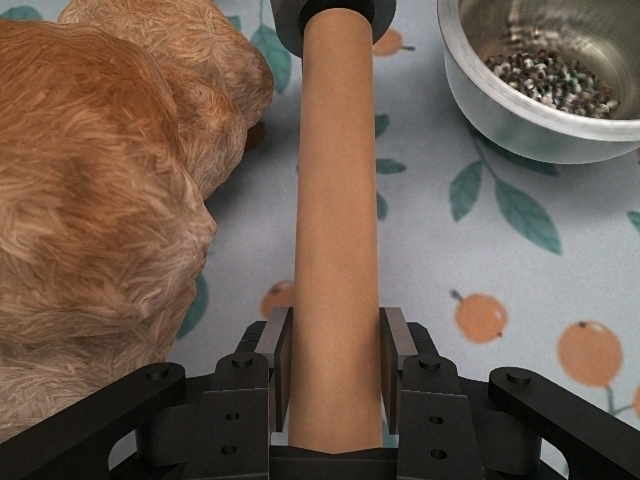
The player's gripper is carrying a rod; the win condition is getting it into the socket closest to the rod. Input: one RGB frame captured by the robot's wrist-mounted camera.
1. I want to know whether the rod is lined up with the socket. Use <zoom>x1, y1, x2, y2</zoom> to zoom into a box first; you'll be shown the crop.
<zoom>180, 0, 510, 330</zoom>
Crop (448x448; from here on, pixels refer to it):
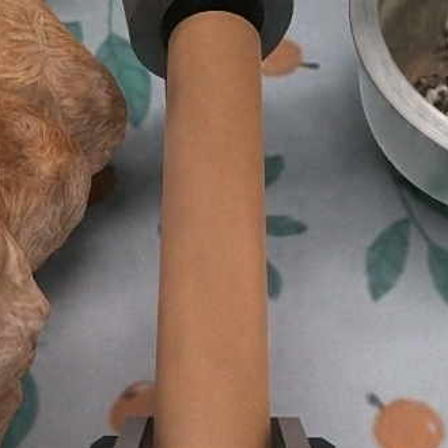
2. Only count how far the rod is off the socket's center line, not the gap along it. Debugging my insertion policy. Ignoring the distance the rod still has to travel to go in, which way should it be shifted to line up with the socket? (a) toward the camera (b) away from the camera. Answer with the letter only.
a
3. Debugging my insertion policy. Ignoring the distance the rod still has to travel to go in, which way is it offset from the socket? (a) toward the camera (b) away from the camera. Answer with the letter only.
b
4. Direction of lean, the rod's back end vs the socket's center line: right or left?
left
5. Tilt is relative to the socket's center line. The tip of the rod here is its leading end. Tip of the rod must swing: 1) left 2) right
1
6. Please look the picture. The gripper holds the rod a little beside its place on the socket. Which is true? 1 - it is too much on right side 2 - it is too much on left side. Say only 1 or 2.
2
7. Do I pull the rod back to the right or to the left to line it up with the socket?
right
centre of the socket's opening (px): (212, 26)
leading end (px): (214, 45)
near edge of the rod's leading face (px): (205, 8)
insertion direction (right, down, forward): [-0.18, -0.91, 0.36]
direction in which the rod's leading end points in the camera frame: [0.02, -0.93, 0.36]
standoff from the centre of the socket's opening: 4.6 mm
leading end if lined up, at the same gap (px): (215, 38)
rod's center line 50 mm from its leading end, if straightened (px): (251, 188)
